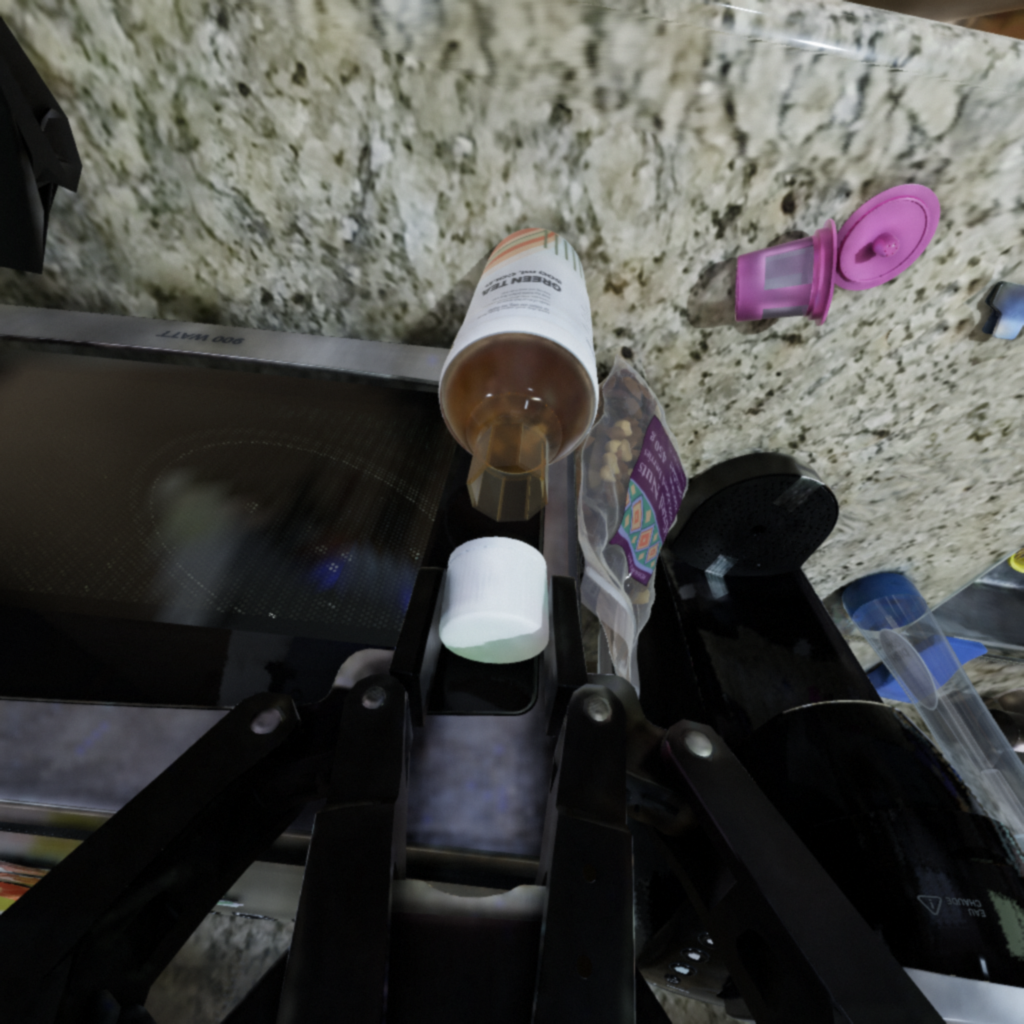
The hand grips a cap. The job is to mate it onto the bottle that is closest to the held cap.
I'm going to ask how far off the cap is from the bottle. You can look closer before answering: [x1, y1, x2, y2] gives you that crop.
[410, 390, 660, 640]
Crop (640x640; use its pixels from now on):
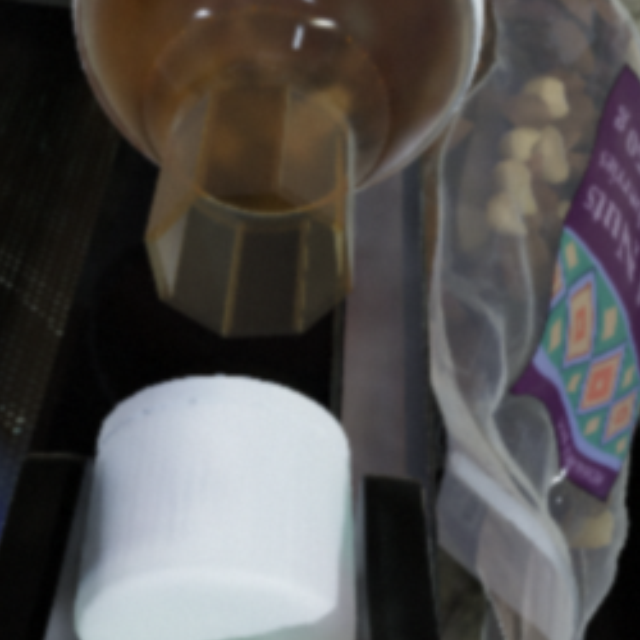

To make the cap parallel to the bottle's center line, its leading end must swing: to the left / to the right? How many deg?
2° right

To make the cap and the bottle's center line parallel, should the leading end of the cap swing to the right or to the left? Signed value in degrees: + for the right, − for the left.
2

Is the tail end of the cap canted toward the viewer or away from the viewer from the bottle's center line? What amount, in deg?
5° away

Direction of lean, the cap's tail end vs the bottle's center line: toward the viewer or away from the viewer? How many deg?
5° away

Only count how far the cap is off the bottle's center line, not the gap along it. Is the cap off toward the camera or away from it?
away

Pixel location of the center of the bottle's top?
(249, 265)

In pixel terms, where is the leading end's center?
(223, 453)

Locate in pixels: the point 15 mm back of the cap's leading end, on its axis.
(213, 565)

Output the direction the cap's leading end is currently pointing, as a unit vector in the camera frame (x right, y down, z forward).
[0.05, -0.75, 0.66]

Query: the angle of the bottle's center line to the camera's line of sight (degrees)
41

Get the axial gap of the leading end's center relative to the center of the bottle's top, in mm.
16.4

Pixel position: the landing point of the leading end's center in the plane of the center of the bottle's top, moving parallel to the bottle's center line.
(235, 355)
